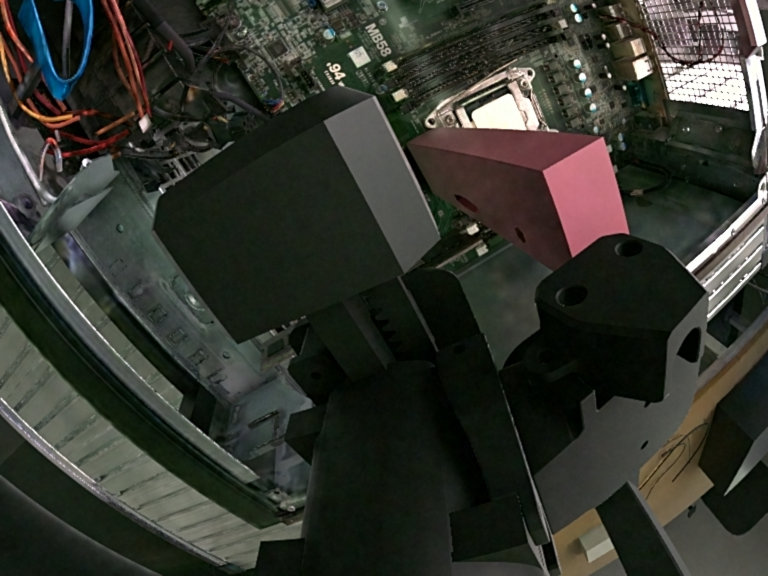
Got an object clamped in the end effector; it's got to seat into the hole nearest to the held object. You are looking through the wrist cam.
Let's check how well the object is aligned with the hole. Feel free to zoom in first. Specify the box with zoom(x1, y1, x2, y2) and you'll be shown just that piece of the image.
zoom(410, 140, 590, 320)
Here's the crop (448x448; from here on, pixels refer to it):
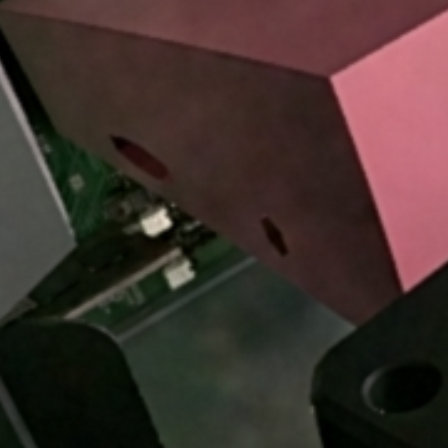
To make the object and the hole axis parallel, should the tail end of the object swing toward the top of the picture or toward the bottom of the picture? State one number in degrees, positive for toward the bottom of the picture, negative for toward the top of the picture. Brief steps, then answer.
Leading end at (145, 234)
30 mm back along its center line: (33, 301)
If it were straight, that would be at (31, 302)
The difference has a component of 0.6 px toward the top of the picture
At about 4.54 px/mm, that's 0.6 / 4.54 = 0.1 mm
Its tail end leans asin(0.1 / 30) = 0° that way
Answer: 0
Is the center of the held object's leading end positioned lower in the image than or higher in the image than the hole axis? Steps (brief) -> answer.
Leading end at (145, 234), hole at (139, 158)
Gap along the axis ≈ 7.3 mm
Pushed straight in, it lands at (172, 218)
Its miss has a component of 69.1 px toward the bottom of the picture
Scale that way ≈ 4.48 px/mm
Offset = 69.1 / 4.48 = 15.4 mm
Answer: lower
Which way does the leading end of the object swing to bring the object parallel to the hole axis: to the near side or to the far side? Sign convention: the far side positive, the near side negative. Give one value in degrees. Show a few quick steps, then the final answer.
If it were straight, the object would be seen about 80° from end-on
It's seen about 72° from end-on
Its tail end leans 80 - 72 = 8° to the near side, so its leading end points to the far side
Answer: -8
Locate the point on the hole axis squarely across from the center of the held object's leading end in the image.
(112, 174)
